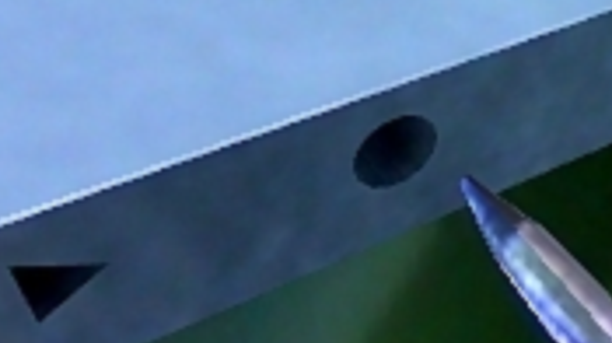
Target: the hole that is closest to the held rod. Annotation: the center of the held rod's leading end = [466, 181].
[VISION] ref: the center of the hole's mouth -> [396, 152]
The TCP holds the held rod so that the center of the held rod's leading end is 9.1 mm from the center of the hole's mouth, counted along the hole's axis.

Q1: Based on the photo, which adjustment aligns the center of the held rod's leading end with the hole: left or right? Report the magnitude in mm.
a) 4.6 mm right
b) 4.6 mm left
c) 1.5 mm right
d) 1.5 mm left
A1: b
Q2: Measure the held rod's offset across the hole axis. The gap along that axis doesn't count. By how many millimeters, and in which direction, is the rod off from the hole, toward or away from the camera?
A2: 1.5 mm away from the camera
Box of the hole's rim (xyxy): [352, 115, 437, 187]
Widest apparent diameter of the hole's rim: 93 px
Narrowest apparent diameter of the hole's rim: 59 px
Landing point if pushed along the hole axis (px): [428, 136]
